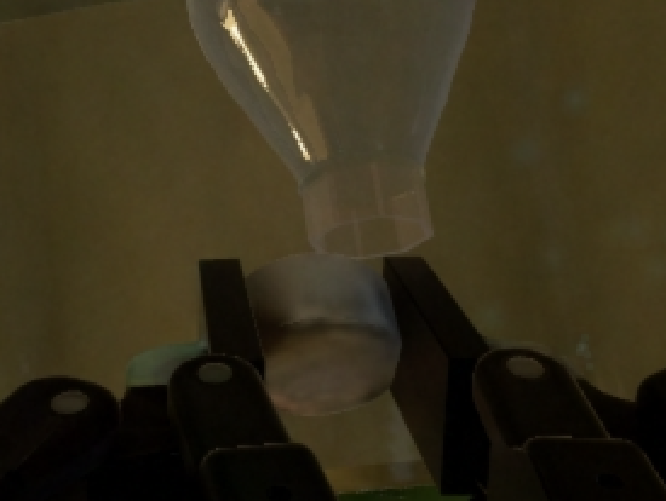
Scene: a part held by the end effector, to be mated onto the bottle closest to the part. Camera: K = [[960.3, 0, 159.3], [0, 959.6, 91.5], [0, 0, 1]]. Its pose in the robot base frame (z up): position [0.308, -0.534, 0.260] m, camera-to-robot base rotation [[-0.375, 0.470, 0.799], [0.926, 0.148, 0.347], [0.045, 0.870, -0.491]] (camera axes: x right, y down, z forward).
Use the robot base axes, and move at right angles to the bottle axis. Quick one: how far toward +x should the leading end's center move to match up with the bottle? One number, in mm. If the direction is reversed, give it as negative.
-3

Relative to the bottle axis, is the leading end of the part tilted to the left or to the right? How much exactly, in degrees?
3° left

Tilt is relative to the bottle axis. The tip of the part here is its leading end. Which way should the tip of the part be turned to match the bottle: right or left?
Right

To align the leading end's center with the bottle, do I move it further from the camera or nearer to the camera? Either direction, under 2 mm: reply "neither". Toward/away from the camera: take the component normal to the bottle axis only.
further

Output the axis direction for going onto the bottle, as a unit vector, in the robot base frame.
[0.00, 0.00, -1.00]
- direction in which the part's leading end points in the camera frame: [-0.02, -0.64, 0.77]
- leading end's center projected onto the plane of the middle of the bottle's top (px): (300, 236)
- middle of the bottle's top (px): (370, 238)

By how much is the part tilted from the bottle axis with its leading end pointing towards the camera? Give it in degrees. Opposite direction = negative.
-21
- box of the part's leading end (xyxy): [228, 248, 390, 349]
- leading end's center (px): (309, 302)
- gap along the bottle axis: 12 mm

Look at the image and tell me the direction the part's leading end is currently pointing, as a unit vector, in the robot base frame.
[0.32, 0.16, -0.93]

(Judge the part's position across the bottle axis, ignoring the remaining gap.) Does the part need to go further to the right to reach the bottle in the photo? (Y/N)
Y

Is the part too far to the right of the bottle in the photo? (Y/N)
N
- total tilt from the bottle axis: 21°
